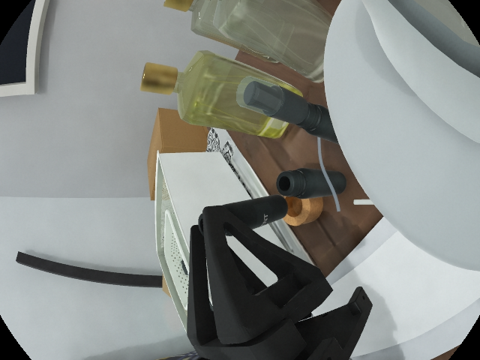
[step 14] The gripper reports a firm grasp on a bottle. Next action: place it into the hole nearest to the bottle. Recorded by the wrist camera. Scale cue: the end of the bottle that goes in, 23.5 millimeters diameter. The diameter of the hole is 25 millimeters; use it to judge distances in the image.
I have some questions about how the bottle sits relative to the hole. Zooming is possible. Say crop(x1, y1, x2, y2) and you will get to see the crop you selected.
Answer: crop(210, 150, 330, 270)
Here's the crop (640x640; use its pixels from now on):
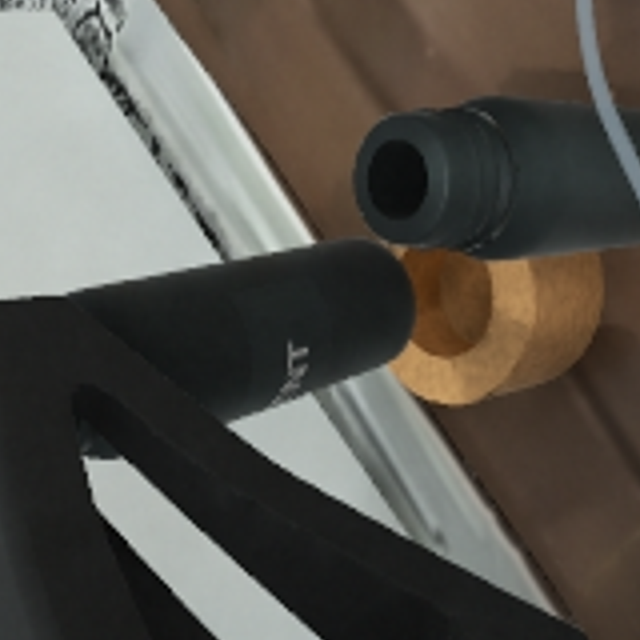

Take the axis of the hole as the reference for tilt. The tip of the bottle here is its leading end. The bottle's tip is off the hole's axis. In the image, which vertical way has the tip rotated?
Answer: Up

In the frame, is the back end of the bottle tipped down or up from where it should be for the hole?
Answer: down

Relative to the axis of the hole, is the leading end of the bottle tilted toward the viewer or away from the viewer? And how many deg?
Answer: Away, 7 degrees

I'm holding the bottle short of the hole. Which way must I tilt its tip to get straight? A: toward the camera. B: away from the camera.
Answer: A
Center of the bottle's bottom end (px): (365, 301)
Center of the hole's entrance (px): (442, 294)
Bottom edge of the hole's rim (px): (449, 358)
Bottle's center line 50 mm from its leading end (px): (155, 359)
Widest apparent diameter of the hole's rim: 129 px
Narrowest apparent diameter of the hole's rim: 99 px
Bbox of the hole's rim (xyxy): [394, 230, 493, 358]
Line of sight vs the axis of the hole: 40 degrees
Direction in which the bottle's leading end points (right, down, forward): [0.74, -0.06, 0.67]
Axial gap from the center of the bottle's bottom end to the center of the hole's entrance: 23.4 mm
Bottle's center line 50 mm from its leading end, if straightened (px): (126, 328)
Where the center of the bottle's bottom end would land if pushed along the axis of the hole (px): (448, 290)
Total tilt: 9 degrees
